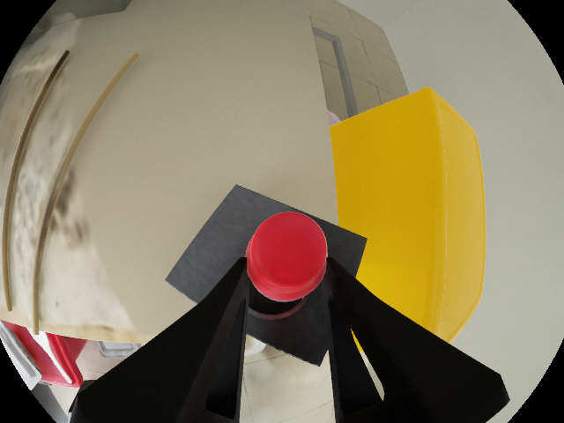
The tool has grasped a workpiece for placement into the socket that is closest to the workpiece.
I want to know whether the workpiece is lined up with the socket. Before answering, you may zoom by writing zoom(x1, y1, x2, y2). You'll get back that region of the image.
zoom(150, 190, 330, 370)
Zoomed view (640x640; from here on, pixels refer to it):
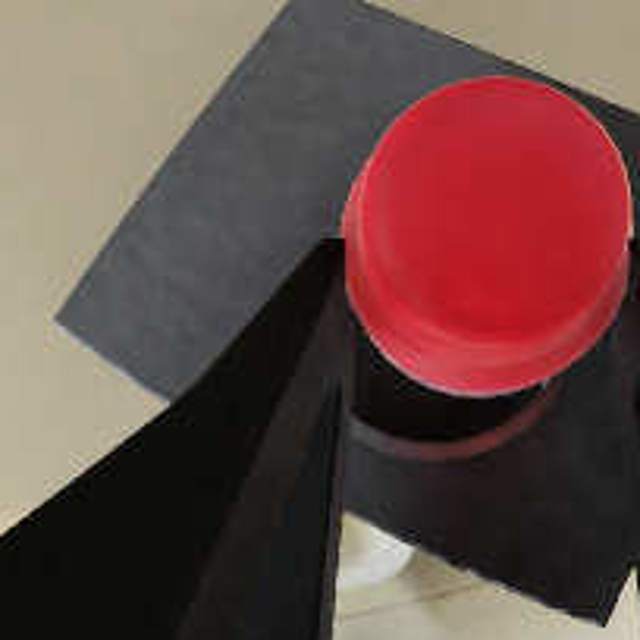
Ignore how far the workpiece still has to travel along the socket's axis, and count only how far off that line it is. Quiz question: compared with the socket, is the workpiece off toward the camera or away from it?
Away from it
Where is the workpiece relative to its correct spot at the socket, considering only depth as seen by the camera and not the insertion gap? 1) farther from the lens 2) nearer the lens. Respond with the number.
1
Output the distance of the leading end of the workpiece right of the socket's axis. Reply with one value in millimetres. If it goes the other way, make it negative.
5.6
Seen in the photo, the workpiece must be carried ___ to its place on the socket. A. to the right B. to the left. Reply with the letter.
B
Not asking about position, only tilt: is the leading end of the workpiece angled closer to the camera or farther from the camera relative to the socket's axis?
farther
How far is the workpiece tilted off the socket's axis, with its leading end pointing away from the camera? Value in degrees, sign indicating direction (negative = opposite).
8
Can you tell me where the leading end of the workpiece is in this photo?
(481, 266)
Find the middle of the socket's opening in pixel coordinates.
(436, 310)
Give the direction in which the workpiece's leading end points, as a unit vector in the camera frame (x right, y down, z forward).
[-0.03, 0.45, 0.89]
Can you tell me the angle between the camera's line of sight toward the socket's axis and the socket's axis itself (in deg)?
17°
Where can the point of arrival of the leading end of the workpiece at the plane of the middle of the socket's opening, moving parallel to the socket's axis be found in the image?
(479, 276)
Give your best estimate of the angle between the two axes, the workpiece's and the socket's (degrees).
8°
